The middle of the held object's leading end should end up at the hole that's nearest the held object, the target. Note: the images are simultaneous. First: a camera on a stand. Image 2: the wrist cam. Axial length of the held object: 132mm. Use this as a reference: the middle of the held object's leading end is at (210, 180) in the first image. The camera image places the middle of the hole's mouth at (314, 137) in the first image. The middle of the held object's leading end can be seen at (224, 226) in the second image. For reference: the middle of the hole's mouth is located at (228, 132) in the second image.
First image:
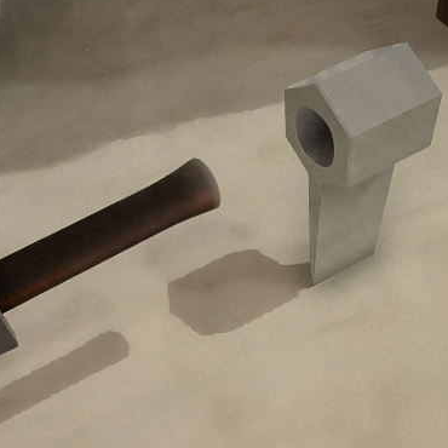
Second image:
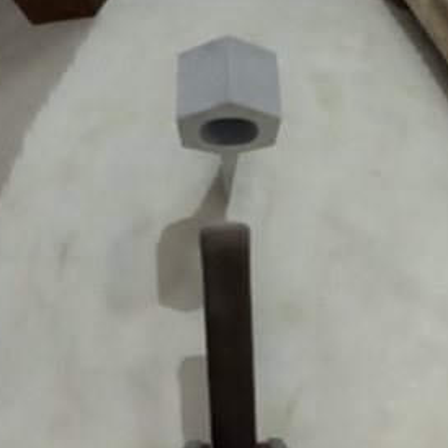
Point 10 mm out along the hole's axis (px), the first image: (275, 155)
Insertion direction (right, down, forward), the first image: [0.88, -0.44, 0.16]
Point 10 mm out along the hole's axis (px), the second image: (230, 166)
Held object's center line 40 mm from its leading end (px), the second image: (232, 402)
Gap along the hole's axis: 25 mm
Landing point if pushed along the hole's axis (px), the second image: (221, 132)
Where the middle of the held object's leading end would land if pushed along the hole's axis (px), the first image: (309, 133)
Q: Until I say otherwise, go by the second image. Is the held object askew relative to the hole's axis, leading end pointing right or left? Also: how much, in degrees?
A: Left, 0.8 degrees
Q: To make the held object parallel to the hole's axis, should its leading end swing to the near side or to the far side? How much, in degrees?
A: Far side, 1.1 degrees
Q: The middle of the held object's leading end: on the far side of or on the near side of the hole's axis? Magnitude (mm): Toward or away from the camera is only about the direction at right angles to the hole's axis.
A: 0 mm
